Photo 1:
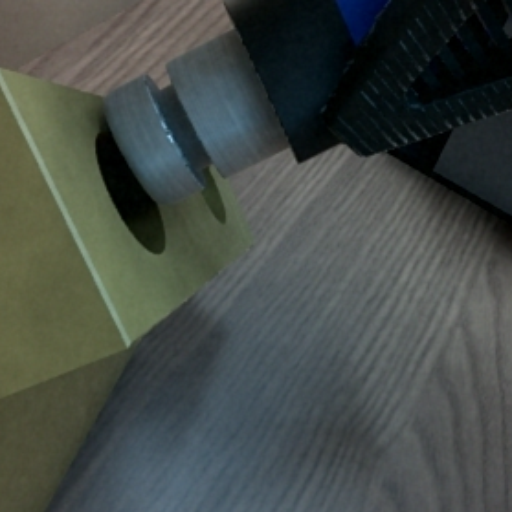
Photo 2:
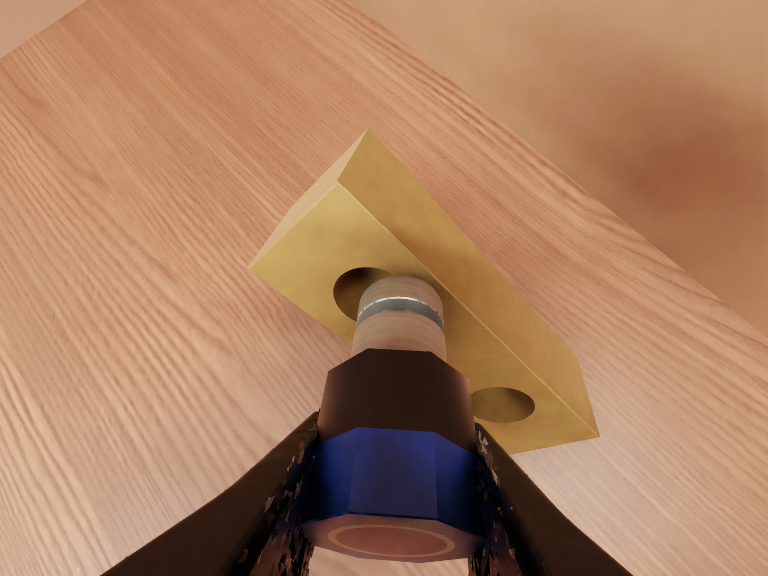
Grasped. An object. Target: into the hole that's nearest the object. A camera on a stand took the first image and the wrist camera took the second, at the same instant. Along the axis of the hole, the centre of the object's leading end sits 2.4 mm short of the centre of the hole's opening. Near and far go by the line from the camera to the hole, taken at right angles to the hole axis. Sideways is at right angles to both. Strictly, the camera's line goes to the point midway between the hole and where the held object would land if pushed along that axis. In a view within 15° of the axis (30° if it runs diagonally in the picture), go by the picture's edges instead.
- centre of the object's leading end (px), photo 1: (134,153)
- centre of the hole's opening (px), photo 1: (132,194)
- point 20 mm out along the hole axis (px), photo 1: (219,156)
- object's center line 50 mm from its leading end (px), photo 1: (347,47)
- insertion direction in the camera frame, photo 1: [-0.93, 0.35, 0.14]
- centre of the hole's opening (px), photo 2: (373,299)
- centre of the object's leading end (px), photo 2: (400,304)
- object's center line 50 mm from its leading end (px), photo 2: (393,470)
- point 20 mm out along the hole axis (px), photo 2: (360,347)
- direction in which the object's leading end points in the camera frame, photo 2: [0.06, -0.68, 0.73]
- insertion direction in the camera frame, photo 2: [0.17, -0.66, 0.73]
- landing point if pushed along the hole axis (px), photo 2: (401,299)
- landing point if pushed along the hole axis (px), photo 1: (124,158)
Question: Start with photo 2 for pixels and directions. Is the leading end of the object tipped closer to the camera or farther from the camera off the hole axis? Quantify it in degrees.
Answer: 0 degrees
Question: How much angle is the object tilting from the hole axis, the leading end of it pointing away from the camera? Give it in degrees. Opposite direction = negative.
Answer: 0
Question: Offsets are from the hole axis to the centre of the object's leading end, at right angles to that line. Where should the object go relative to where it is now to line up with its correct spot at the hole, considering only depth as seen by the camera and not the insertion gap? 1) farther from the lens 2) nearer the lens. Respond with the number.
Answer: 1
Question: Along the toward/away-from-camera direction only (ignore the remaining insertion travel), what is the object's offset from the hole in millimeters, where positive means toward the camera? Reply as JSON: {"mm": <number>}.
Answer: {"mm": 3.2}
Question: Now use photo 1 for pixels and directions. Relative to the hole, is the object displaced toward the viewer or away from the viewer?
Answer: Away from the viewer
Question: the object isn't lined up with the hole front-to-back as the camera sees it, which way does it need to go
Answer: forward, toward the camera
